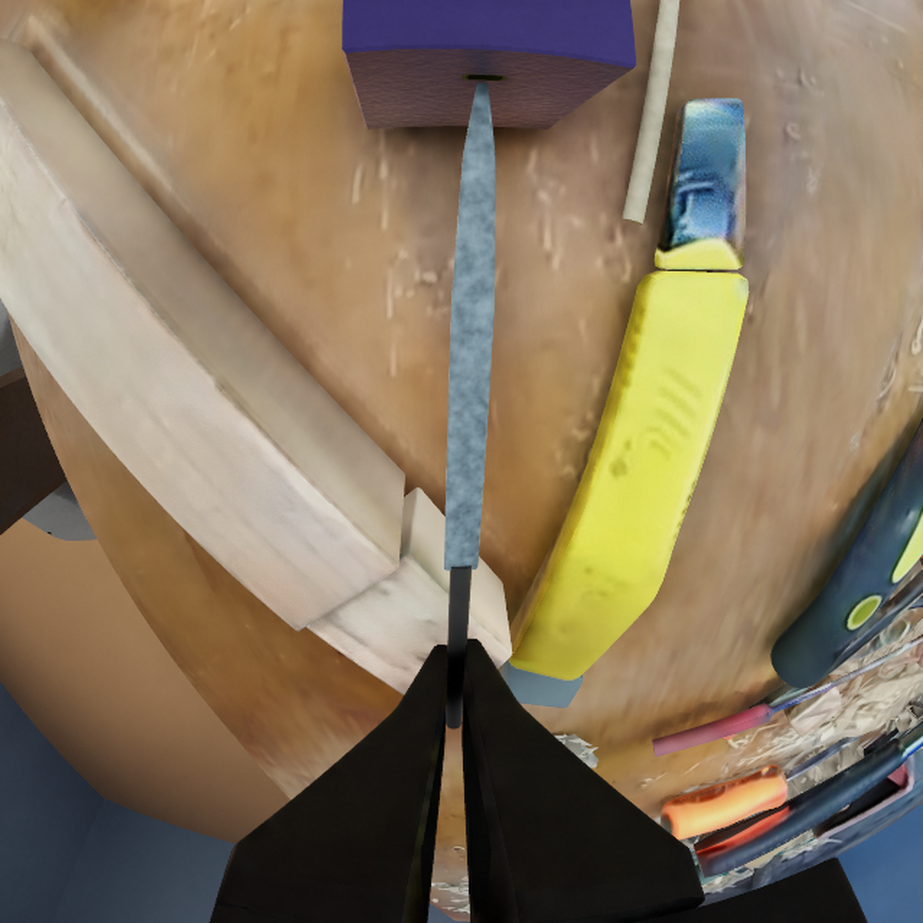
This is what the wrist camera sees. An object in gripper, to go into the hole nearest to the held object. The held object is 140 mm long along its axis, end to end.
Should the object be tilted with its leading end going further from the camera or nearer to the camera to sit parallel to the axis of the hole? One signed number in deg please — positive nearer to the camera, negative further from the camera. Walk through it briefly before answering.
Leading end at (482, 84)
50 mm back along its center line: (469, 394)
If it were straight, that would be at (488, 393)
The difference has a component of 0.7 px nearer to the camera
At about 1.84 px/mm, that's 0.7 / 1.84 = 0.4 mm
Its tail end leans asin(0.4 / 50) = 0° that way
Answer: 0

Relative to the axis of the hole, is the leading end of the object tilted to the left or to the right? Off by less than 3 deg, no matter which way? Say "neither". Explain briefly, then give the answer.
Leading end at (482, 84)
50 mm back along its center line: (469, 394)
If it were straight, that would be at (488, 393)
The difference has a component of 18.8 px to the left
At about 6.16 px/mm, that's 18.8 / 6.16 = 3.1 mm
Its tail end leans asin(3.1 / 50) = 4° that way, so its leading end points to the right
Answer: Right

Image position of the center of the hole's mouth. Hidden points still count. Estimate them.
(484, 77)

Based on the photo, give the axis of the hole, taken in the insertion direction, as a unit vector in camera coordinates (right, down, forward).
[-0.03, -0.90, -0.43]

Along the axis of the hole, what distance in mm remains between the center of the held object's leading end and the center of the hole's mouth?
1.1 mm

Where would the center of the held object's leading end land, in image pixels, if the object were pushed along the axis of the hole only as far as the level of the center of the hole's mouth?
(481, 78)
